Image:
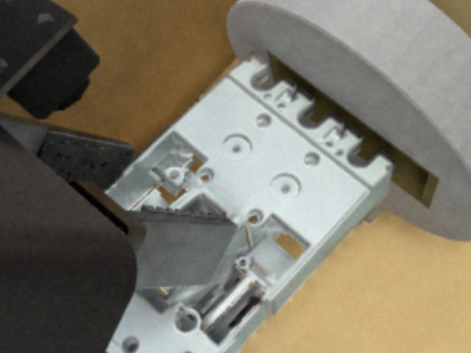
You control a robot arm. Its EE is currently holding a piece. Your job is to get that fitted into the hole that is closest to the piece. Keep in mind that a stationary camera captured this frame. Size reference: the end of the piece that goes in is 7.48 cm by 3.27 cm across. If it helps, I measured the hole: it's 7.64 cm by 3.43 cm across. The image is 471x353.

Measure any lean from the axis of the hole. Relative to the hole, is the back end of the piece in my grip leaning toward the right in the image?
No

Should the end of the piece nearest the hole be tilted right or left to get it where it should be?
left

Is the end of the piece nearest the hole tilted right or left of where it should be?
right

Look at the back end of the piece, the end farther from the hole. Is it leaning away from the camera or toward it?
Toward it

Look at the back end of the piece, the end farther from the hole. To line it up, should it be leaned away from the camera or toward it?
Away

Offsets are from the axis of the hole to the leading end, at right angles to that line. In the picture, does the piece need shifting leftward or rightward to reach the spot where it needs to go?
It needs shifting rightward.

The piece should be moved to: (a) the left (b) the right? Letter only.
b

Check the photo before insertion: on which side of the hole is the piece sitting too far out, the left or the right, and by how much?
The left, 10.9 mm

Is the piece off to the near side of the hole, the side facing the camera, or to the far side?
far

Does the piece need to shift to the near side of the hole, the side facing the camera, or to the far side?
near

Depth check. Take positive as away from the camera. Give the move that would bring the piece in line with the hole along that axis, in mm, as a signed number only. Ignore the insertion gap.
-4.7
